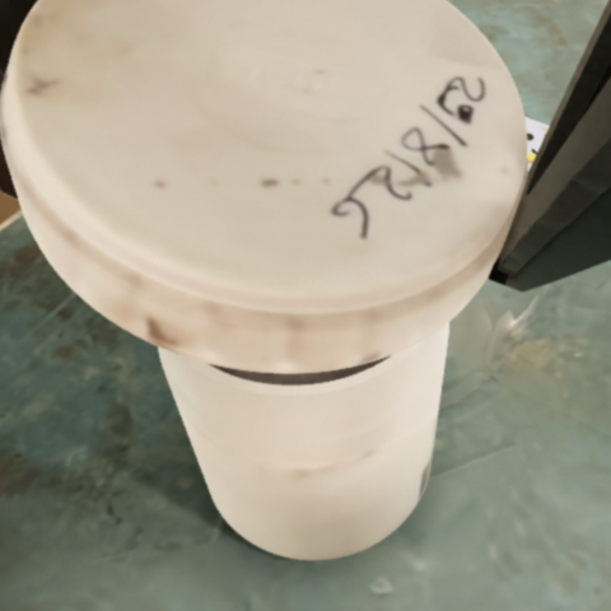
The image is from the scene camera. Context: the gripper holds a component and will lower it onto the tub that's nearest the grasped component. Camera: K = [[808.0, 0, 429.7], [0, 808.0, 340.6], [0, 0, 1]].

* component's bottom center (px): (277, 171)
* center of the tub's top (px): (300, 269)
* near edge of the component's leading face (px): (295, 377)
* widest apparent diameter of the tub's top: 303 px
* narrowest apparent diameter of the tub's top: 222 px
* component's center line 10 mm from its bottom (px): (284, 115)
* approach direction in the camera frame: [-0.06, 0.60, 0.80]
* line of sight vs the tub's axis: 42°
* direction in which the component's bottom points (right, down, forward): [-0.24, 0.52, 0.82]
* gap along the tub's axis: 35 mm
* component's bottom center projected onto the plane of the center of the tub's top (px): (297, 330)
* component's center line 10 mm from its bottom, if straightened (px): (270, 109)
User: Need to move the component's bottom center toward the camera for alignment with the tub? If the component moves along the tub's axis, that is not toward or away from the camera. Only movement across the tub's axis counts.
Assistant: no
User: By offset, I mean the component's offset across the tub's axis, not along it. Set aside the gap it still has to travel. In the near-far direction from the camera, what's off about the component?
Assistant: It's too near the camera.
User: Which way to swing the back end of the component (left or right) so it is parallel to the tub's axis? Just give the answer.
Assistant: left
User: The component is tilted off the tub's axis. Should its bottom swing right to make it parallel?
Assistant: yes
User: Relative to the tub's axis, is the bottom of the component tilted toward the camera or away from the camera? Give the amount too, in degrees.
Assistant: 6° away
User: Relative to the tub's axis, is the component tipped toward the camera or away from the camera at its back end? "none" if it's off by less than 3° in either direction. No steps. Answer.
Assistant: toward
